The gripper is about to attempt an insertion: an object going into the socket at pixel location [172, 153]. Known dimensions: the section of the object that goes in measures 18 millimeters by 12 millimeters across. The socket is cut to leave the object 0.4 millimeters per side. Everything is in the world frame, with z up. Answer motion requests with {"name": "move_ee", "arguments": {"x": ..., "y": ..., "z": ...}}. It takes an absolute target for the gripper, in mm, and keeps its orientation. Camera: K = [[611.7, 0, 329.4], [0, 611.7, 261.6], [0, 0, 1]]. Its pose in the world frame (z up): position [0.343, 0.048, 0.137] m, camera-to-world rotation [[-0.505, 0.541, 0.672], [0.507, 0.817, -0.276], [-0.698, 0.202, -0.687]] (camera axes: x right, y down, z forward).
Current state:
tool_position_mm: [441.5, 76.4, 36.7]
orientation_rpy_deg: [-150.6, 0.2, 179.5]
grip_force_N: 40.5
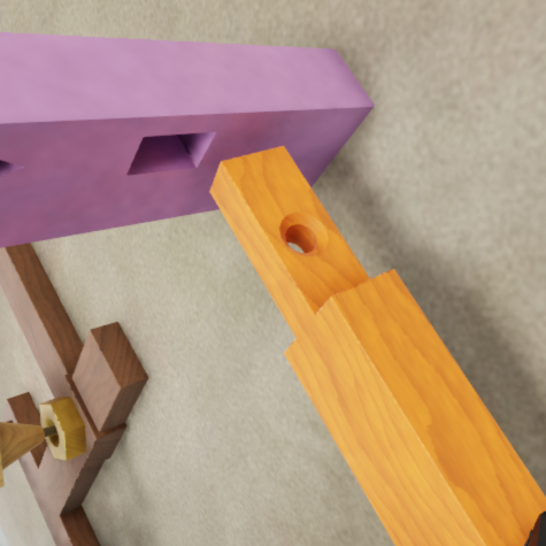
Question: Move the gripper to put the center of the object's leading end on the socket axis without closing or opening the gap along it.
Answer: {"name": "move_ee", "arguments": {"x": 442.3, "y": 76.4, "z": 53.6}}
